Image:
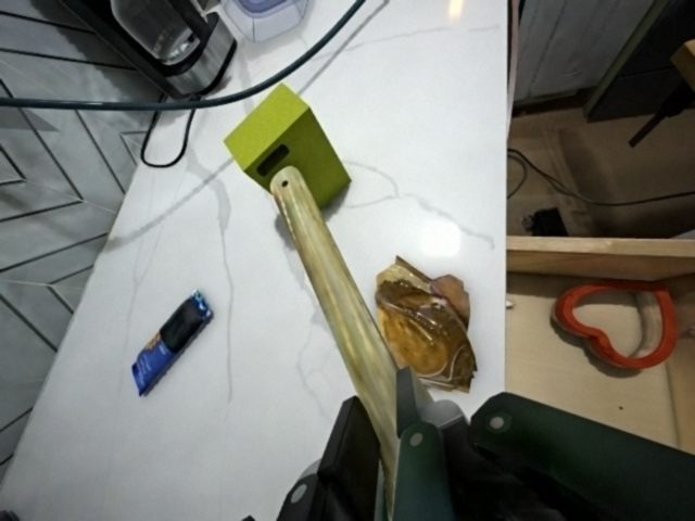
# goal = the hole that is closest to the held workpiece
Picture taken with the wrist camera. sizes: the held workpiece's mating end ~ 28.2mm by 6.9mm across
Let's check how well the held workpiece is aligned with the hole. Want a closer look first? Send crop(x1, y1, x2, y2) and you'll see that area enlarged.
crop(220, 90, 390, 260)
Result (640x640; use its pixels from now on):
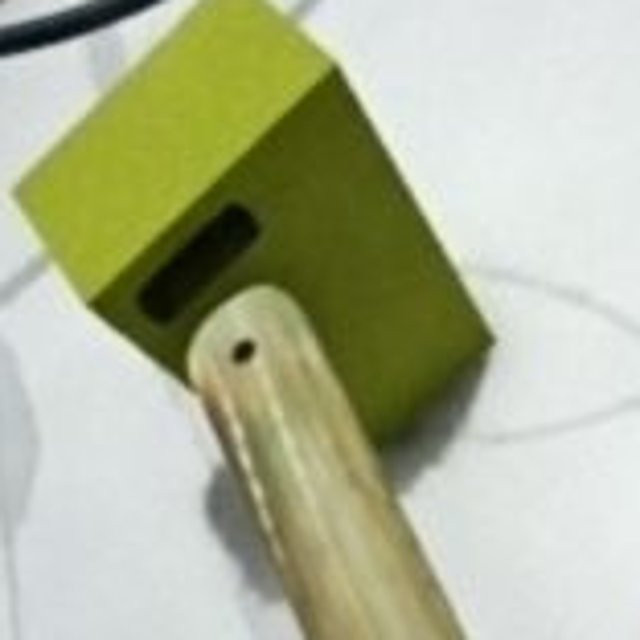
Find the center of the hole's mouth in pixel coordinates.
(197, 264)
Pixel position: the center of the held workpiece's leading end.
(229, 311)
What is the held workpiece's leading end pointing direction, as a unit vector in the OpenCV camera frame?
[-0.42, -0.78, 0.47]
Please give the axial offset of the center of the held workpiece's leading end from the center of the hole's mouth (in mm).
12.3 mm
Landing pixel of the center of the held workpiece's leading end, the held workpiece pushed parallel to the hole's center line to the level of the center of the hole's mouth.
(206, 282)
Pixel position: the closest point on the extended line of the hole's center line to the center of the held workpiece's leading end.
(221, 294)
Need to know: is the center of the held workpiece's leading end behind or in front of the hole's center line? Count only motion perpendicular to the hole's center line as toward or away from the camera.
Behind
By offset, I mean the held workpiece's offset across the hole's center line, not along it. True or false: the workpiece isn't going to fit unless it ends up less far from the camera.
True
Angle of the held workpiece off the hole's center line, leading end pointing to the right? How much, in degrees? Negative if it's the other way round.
8
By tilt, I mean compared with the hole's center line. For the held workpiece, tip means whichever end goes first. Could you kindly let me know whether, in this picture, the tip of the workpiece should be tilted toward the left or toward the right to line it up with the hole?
The tip should be tilted toward the left.
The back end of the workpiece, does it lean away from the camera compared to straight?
No
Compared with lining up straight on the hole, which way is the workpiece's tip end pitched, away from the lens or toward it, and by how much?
Away from the lens, 3°
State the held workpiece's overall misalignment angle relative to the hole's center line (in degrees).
9°
